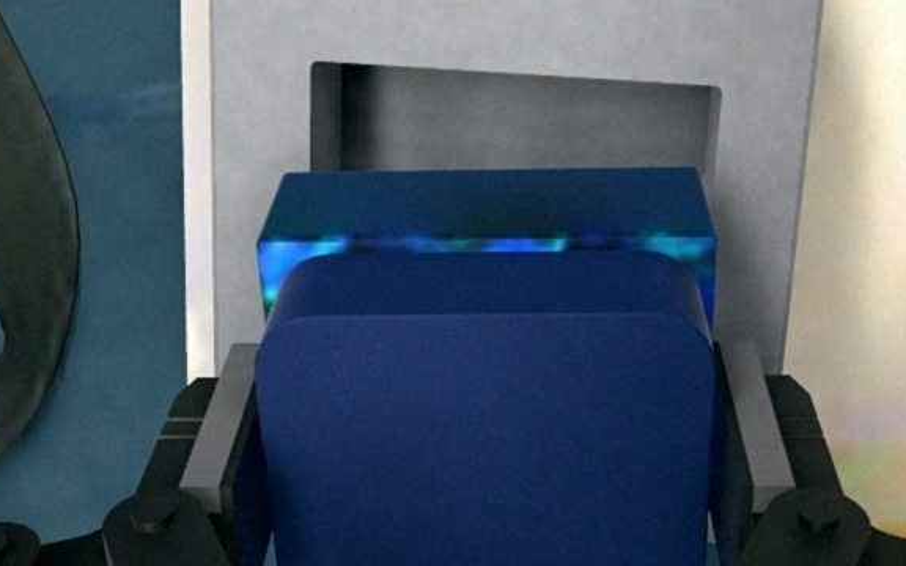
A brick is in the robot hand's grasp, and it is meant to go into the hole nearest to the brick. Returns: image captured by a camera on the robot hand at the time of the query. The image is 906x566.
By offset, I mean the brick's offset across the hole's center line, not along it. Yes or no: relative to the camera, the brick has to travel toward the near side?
Yes

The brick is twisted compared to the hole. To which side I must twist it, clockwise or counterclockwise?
Clockwise

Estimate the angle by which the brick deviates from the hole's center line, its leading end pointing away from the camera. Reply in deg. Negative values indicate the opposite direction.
-8

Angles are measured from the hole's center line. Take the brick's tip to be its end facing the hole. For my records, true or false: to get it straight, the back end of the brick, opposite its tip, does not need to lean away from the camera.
True

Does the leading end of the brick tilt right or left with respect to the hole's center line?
Left

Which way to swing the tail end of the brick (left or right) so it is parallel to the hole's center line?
Left

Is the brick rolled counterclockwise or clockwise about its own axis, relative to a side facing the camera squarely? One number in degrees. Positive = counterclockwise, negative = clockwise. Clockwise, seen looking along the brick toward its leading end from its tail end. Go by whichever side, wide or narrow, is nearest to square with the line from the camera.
+3
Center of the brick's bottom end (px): [494, 345]
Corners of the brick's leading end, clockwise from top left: [282, 169], [698, 163], [684, 502], [315, 504]
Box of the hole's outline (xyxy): [307, 60, 722, 466]
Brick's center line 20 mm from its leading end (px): [491, 416]
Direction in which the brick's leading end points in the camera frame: [0.03, -0.42, 0.91]
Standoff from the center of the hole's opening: 7.8 mm
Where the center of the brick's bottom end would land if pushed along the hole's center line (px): [499, 327]
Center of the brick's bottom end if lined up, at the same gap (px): [499, 284]
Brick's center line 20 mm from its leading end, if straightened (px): [480, 396]
